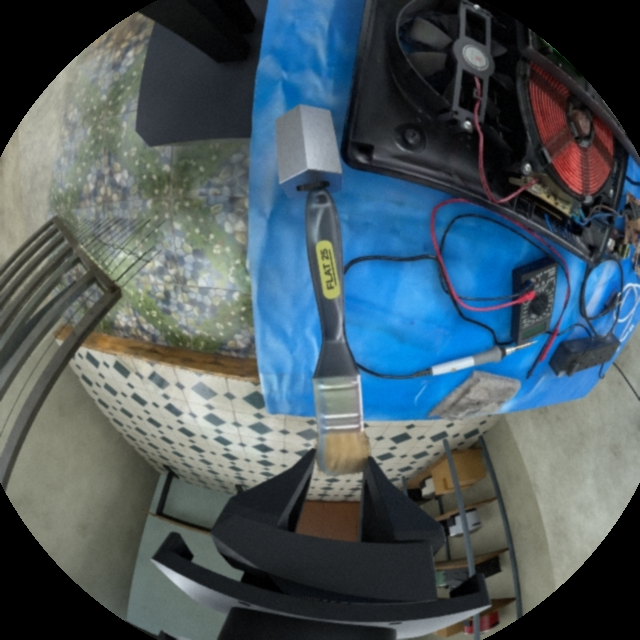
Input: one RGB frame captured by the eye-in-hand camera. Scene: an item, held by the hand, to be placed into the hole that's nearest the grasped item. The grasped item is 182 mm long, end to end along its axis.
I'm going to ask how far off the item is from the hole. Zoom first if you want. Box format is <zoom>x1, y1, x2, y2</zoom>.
<zoom>230, 130, 410, 310</zoom>
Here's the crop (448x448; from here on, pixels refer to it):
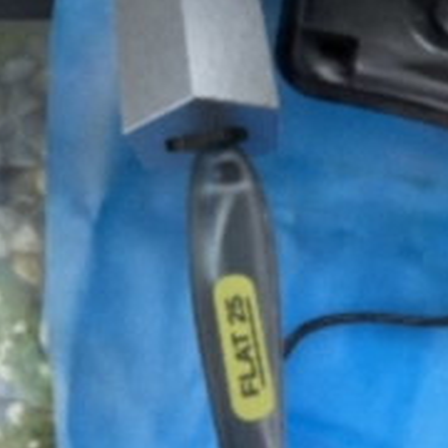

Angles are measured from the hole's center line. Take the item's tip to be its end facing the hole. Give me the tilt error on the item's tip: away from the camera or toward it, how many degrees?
Away from the camera, 5°

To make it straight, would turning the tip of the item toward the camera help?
Yes

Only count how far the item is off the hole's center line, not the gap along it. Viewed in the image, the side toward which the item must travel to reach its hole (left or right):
Left

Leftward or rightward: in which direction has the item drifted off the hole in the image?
Rightward
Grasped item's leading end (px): (217, 141)
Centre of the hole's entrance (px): (206, 140)
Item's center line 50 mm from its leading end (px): (238, 325)
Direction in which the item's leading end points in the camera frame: [-0.10, -0.99, 0.04]
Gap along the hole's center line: 0.6 mm
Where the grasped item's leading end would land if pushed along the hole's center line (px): (217, 139)
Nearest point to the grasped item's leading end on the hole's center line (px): (206, 142)
